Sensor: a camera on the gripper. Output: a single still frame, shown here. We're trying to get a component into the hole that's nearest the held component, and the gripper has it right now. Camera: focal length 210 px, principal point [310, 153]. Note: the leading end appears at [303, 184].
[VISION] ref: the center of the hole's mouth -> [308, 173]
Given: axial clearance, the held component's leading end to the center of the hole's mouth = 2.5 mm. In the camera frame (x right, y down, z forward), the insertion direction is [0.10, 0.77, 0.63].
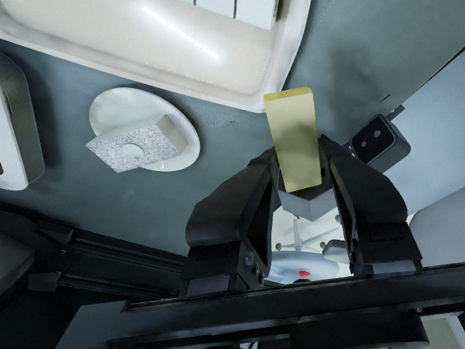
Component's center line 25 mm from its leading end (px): [299, 161]
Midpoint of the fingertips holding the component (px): [297, 144]
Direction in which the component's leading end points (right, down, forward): [0.10, 0.77, 0.63]
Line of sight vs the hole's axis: 45 degrees
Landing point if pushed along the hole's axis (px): [303, 186]
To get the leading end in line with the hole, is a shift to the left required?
No
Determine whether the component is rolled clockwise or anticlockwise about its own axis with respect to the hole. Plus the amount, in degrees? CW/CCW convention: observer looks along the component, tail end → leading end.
Anticlockwise, 12 degrees
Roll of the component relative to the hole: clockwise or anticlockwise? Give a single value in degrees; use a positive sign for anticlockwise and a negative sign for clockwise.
+12
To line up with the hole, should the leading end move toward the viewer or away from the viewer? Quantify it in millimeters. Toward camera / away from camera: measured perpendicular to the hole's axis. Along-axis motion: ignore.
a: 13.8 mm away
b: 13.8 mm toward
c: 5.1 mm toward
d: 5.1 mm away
a
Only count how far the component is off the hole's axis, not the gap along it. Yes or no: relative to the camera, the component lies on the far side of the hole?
No
